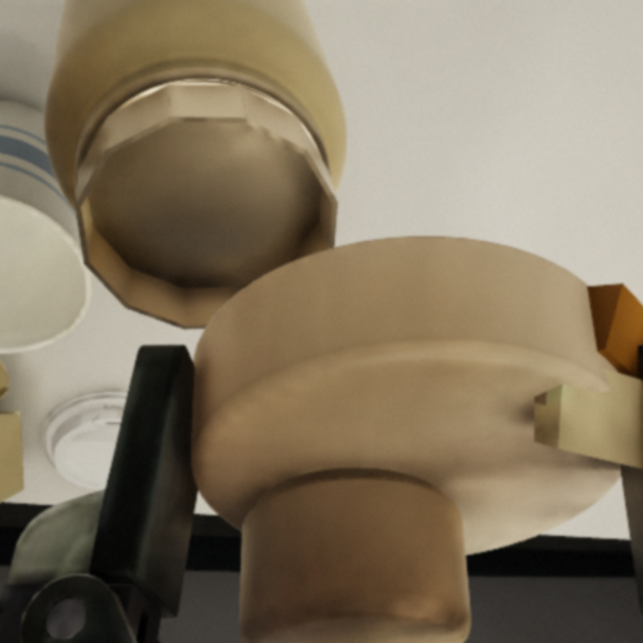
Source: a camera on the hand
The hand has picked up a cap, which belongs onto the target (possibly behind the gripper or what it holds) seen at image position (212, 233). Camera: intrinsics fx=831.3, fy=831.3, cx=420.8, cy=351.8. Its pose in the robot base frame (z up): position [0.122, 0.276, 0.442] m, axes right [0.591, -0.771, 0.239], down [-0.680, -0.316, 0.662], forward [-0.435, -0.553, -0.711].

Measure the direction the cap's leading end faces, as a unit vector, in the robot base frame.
[0.25, -0.01, -0.97]
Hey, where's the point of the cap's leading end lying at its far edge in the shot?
x=418, y=472
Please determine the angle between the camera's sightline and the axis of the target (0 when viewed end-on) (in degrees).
34°
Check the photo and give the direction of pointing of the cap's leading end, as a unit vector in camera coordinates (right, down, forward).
[-0.07, -0.81, 0.59]
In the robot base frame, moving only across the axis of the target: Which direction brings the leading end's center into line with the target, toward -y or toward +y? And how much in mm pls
+y, 15.1 mm
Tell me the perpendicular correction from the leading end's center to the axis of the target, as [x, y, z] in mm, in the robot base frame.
[-35.5, 15.1, 0.0]
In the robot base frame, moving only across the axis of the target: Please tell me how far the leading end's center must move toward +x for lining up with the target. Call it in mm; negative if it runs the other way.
-35.5
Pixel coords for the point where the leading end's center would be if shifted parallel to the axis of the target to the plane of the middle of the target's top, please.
x=334, y=152
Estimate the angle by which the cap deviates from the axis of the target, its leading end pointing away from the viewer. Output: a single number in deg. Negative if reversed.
-11
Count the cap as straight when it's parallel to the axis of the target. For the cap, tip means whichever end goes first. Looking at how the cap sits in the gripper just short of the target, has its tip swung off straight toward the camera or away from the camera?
Its tip has swung 11° toward the camera.
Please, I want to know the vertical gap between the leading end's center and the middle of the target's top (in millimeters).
82.9 mm
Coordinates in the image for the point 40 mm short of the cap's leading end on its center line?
x=425, y=589
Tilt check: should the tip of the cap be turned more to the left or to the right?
left
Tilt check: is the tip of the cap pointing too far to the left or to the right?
right
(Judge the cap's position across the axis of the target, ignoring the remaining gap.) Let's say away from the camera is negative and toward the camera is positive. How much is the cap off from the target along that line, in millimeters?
+17.0 mm
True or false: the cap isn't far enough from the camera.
True
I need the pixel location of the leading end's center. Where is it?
x=408, y=375
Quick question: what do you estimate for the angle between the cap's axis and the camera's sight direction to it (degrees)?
56°
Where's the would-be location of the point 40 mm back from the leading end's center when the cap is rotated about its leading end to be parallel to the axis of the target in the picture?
x=469, y=559
